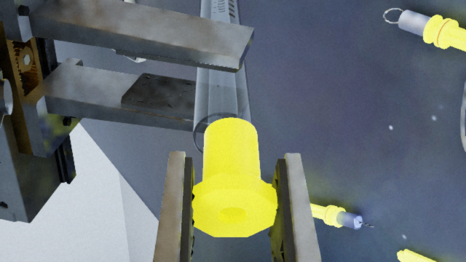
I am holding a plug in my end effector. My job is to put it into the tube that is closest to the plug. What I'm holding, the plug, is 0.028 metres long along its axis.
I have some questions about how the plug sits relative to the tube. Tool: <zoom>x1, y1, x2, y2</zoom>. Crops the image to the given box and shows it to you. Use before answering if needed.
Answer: <zoom>150, 60, 330, 240</zoom>
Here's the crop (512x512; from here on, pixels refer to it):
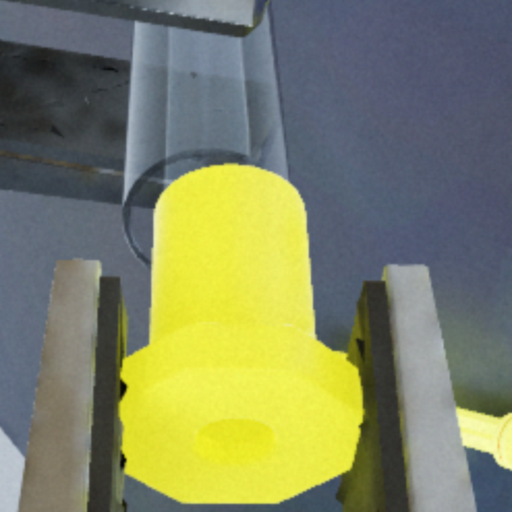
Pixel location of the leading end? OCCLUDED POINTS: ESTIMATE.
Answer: (229,213)
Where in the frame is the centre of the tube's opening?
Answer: (208,222)
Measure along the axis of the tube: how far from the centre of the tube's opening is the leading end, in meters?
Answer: 0.0027 m
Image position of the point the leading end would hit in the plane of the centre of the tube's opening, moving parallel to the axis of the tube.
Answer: (229,198)
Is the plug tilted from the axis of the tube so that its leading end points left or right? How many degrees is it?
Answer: 0.9 degrees right
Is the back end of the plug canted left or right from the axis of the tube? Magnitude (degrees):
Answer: 0.9 degrees left
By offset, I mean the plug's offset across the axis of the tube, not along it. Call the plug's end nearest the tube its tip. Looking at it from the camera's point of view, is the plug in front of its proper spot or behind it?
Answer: front
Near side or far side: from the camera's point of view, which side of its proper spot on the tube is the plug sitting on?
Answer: Near side
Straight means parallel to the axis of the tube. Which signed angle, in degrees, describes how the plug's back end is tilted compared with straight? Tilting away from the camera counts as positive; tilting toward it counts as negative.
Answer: +12.3°
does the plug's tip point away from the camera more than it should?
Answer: no
